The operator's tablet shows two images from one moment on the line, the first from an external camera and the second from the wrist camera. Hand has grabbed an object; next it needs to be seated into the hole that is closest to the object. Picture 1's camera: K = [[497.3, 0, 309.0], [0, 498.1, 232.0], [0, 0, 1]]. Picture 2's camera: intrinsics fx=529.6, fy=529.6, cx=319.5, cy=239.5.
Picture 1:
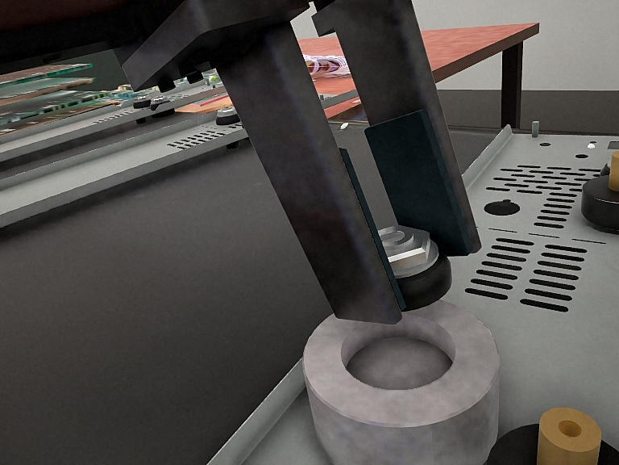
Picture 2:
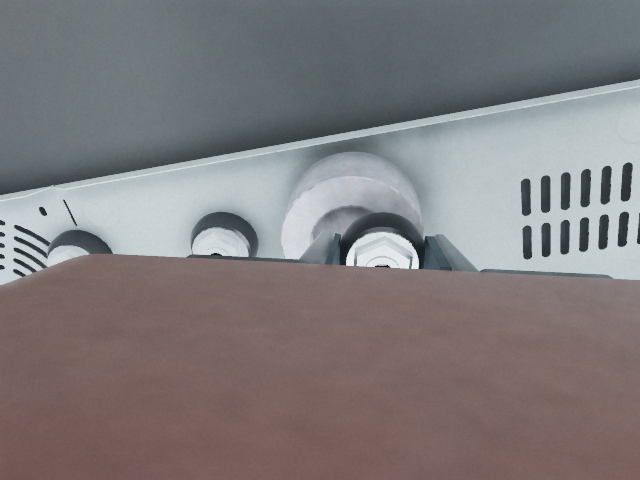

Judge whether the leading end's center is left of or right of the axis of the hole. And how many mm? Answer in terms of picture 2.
Right, 11 mm
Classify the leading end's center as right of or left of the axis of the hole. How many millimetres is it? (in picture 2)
Right, 11 mm
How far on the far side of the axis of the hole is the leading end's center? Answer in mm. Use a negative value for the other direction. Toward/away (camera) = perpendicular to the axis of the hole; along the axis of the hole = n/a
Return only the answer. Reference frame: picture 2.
-5
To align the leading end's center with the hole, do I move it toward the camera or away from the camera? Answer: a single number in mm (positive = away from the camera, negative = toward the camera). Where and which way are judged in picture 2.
5
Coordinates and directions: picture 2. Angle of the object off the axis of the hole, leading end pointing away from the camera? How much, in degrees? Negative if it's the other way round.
3
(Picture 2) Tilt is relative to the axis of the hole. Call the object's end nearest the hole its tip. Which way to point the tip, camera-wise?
Toward the camera.
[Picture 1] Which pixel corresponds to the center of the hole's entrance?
(396, 348)
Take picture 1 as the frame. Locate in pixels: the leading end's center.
(399, 282)
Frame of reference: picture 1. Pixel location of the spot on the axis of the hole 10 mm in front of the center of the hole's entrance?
(394, 319)
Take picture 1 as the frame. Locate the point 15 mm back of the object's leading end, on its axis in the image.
(392, 236)
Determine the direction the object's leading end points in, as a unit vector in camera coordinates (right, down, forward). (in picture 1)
[0.21, 0.89, 0.41]
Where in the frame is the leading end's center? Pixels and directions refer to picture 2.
(382, 251)
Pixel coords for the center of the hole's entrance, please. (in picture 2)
(351, 243)
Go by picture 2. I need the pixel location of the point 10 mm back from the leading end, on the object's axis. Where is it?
(382, 265)
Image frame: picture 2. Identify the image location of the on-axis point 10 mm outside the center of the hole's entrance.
(351, 257)
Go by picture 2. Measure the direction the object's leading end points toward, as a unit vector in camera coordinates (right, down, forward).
[0.10, -0.45, 0.89]
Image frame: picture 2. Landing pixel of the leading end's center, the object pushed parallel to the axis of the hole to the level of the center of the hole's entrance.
(381, 231)
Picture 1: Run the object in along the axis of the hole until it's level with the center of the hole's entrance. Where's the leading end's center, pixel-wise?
(402, 321)
